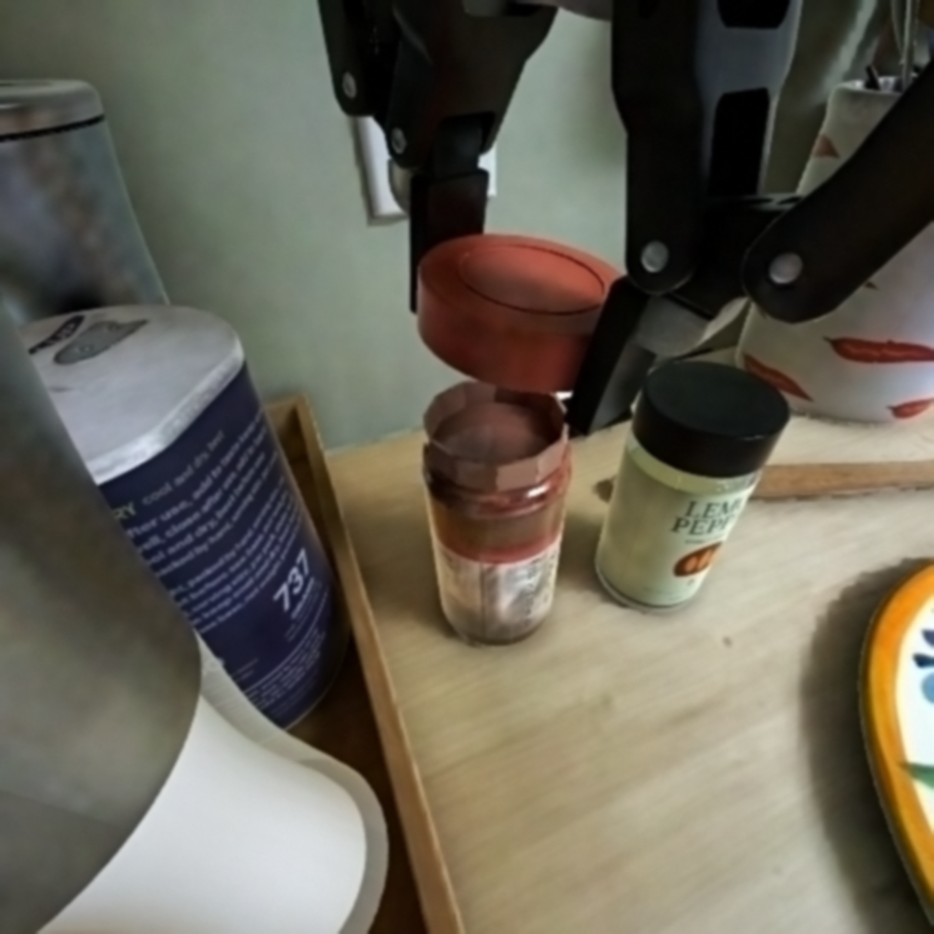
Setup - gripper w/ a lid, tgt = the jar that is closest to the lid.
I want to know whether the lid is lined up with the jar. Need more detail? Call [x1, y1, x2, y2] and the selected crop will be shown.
[310, 110, 680, 480]
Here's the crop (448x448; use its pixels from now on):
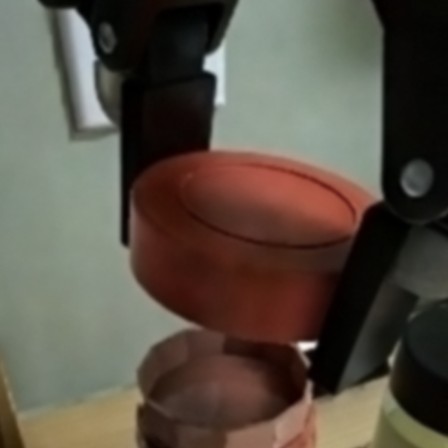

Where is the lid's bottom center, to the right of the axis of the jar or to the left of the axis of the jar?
right

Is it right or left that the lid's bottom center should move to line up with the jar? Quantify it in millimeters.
6.4 mm left

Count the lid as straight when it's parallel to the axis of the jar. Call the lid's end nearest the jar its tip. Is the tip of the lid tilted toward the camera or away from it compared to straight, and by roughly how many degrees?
Away from the camera, 2°

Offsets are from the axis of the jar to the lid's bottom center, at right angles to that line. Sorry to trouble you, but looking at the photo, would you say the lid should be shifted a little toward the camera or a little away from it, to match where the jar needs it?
away
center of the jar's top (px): (224, 370)
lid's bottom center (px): (254, 267)
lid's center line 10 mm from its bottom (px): (263, 224)
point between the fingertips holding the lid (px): (243, 311)
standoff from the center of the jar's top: 35.3 mm
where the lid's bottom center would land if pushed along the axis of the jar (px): (247, 391)
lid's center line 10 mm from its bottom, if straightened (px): (256, 222)
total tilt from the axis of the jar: 9 degrees
